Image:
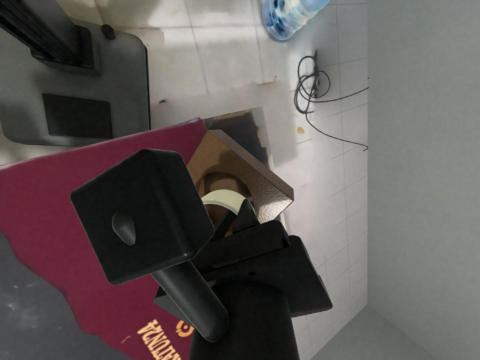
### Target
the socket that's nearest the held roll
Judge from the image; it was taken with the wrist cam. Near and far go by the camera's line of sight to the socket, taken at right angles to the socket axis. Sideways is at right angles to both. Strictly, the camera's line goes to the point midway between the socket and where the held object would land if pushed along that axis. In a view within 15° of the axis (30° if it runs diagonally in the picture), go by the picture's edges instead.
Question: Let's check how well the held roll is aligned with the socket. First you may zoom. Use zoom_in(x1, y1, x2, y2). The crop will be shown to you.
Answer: zoom_in(150, 160, 290, 300)
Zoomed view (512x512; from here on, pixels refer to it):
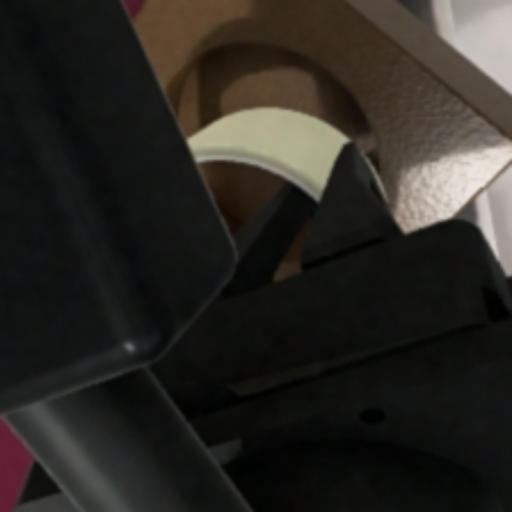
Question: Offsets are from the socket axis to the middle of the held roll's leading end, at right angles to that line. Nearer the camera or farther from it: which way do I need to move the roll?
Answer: Nearer the camera.
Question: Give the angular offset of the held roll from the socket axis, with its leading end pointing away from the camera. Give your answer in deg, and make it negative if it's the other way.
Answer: 9
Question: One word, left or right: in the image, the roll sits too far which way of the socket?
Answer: right
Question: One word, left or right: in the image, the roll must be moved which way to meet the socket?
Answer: left
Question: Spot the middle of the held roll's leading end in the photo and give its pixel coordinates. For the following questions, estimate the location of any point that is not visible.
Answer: (274, 221)
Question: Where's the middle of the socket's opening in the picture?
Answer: (261, 158)
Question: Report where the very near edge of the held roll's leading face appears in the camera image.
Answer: (343, 134)
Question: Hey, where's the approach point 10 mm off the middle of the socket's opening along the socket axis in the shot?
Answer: (251, 169)
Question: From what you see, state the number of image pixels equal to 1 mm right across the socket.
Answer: 2.7
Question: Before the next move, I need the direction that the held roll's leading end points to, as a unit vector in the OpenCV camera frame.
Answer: [0.19, -0.16, 0.97]
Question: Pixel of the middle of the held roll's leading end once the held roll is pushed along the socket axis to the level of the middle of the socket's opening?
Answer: (283, 208)
